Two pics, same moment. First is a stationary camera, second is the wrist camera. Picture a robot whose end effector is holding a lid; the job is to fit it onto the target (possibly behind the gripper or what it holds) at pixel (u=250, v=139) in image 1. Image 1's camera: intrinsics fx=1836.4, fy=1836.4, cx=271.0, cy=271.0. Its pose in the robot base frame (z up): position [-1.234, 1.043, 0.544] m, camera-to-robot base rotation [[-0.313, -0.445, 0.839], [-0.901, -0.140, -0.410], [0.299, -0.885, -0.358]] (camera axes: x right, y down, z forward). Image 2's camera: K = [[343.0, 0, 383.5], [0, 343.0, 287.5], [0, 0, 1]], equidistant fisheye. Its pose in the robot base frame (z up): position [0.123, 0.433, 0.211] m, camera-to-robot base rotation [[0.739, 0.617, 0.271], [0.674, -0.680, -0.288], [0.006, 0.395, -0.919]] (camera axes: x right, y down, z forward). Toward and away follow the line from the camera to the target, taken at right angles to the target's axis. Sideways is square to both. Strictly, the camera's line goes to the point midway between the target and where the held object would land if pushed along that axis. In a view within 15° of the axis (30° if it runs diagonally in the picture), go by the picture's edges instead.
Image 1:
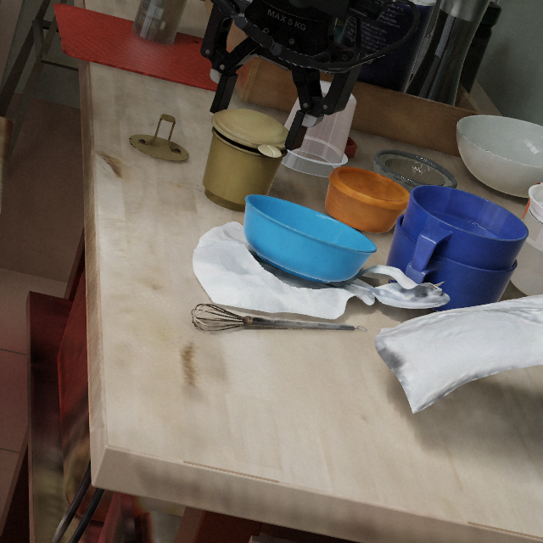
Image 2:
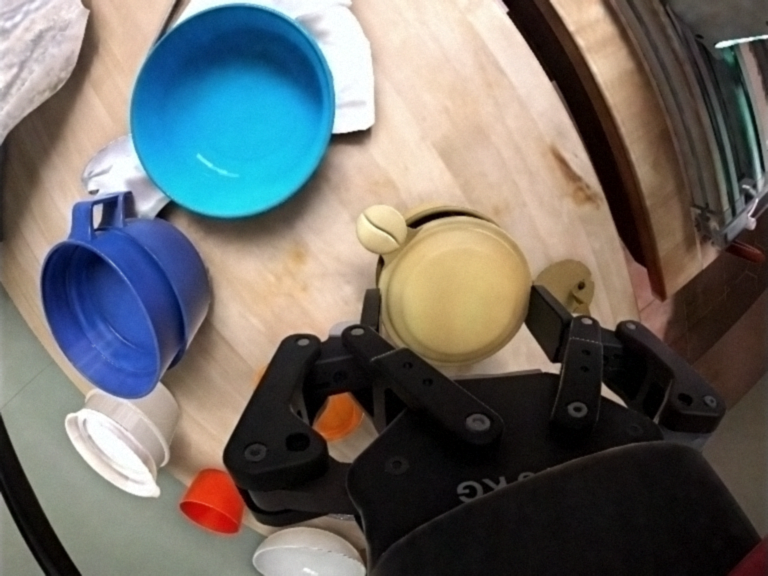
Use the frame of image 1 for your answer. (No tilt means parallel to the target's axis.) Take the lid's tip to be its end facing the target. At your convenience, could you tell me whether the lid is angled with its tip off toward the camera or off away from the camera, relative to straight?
Away
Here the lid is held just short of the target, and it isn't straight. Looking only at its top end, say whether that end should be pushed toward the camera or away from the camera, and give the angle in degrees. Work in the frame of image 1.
Away from the camera, 5°
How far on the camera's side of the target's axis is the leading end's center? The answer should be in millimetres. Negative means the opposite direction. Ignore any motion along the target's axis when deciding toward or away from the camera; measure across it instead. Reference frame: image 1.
-6.5
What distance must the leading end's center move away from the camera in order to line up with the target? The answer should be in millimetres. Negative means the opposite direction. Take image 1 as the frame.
-6.5
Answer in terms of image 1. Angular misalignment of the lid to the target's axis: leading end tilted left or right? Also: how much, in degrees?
right, 1°
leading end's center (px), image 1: [252, 131]
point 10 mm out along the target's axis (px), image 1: [253, 128]
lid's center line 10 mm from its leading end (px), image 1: [255, 120]
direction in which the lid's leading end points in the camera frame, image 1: [-0.28, 0.86, 0.44]
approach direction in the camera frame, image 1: [-0.30, 0.88, 0.36]
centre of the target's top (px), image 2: [449, 280]
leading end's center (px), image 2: [457, 296]
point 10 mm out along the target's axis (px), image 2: [453, 288]
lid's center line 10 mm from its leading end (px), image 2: [461, 303]
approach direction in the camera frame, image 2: [-0.01, -0.39, 0.92]
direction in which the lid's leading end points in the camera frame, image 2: [0.01, -0.31, 0.95]
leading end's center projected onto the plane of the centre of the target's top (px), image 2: [454, 291]
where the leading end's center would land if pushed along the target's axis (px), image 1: [250, 136]
